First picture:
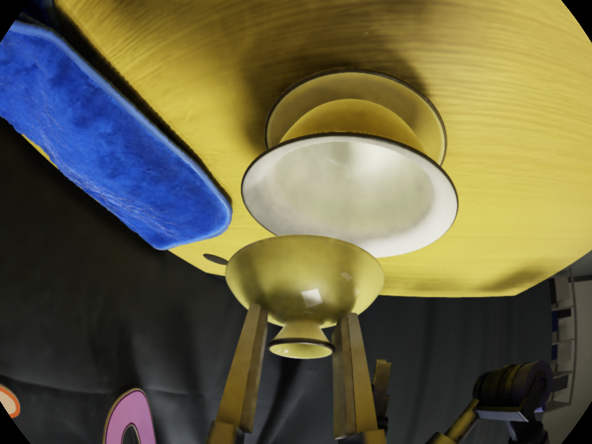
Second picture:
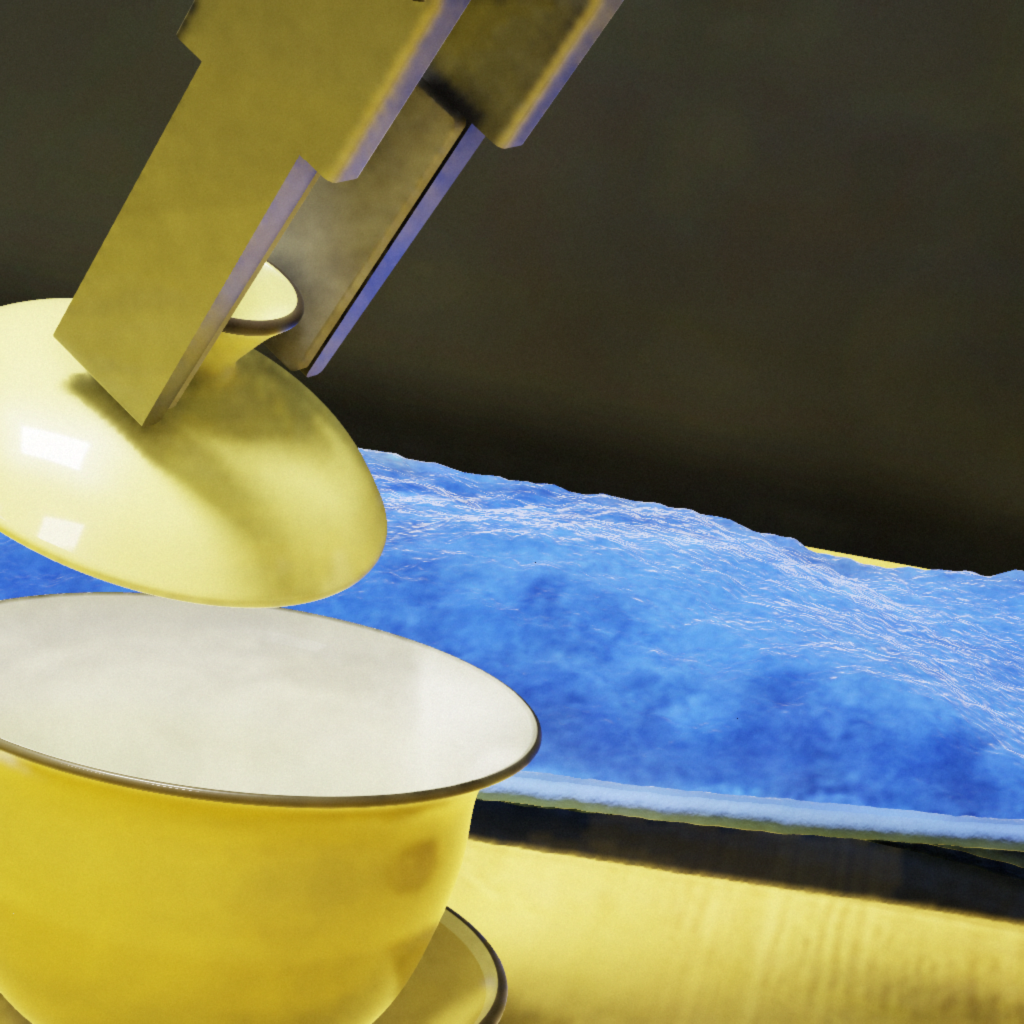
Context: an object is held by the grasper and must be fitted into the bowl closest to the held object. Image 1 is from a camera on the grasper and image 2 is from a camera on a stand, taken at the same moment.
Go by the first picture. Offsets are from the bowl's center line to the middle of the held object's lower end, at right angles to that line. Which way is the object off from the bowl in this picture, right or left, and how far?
Left, 14.3 mm

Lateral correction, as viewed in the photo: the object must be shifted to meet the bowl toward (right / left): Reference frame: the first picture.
Right

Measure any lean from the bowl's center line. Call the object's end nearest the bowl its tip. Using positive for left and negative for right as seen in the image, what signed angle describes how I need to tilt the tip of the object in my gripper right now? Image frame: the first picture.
-8°

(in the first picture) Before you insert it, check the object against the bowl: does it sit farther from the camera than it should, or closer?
Farther

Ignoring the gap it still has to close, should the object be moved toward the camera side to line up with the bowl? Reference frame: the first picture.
Yes

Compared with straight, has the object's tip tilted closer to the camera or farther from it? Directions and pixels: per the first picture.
Farther from the camera.
